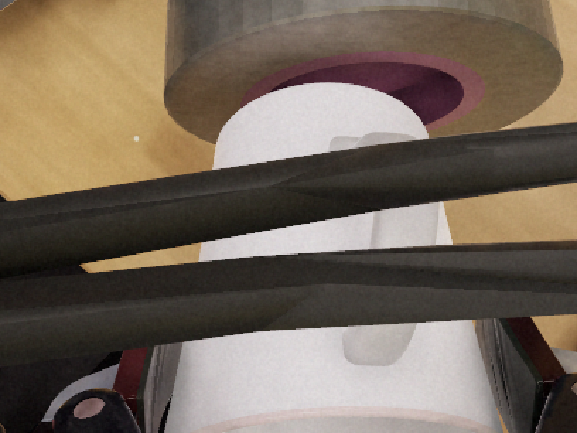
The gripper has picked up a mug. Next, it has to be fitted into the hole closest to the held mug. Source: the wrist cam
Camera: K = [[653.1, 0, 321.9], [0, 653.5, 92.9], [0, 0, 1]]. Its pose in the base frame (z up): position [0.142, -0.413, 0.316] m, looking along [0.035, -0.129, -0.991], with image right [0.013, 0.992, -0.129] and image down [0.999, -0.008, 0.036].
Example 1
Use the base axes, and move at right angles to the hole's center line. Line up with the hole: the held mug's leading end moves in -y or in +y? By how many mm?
+y, 12 mm
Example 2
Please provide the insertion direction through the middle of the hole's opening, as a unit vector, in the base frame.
[-0.91, -0.10, -0.41]
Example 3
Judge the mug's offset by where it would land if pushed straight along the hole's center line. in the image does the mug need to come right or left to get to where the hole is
right
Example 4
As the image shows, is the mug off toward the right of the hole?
No
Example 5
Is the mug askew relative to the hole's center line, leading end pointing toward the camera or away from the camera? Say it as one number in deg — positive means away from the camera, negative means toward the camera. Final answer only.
20
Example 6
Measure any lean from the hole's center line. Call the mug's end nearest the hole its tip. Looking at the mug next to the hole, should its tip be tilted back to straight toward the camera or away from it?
Its tip should be tilted back toward the camera.
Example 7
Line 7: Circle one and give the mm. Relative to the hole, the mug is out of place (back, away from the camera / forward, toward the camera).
Forward, toward the camera, 11 mm
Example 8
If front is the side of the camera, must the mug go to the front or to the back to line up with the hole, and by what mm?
To the back, 11 mm.
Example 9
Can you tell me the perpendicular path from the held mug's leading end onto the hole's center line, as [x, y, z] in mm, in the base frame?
[3.9, 12.4, -11.7]
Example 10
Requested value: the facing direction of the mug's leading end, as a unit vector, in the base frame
[-0.71, -0.12, -0.70]
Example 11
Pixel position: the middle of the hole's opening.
(361, 105)
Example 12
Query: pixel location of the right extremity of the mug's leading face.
(429, 147)
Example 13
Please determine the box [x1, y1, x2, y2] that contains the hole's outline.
[261, 61, 463, 138]
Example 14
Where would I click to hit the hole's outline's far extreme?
(361, 137)
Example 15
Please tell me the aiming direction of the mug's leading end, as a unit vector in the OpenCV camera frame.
[-0.04, -0.73, 0.68]
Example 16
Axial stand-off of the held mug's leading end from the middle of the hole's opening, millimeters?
19 mm
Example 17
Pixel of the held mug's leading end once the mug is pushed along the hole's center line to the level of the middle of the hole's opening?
(319, 95)
